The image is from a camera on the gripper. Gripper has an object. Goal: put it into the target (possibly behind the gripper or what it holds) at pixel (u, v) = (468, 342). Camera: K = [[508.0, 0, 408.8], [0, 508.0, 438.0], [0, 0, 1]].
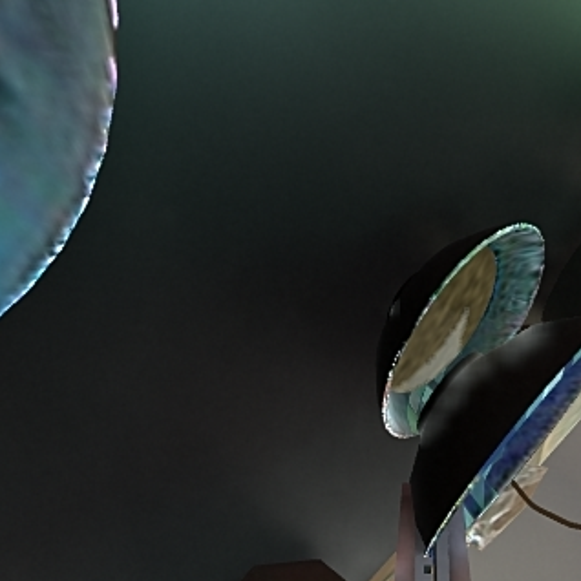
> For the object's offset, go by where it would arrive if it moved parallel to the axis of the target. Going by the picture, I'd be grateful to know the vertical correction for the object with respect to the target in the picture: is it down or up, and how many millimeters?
Up, 17 mm

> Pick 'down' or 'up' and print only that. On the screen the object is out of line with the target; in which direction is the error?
down

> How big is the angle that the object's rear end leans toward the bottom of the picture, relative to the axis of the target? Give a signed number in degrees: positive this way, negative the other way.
0

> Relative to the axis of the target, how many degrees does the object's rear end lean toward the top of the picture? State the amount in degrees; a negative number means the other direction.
0
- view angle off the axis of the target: 69 degrees
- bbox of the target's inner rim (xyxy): [388, 232, 541, 433]

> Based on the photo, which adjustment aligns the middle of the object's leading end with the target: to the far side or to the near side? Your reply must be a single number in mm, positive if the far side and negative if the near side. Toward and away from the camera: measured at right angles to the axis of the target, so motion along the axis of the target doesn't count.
+31
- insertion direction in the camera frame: [-0.72, -0.60, 0.34]
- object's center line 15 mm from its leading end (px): (489, 424)

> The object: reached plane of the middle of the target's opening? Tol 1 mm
no

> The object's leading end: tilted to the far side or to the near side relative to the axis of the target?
near side

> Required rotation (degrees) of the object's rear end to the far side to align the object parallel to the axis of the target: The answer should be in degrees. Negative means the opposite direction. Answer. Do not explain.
-4
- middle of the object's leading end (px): (448, 393)
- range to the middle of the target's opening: 18.5 cm
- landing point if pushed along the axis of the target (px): (408, 363)
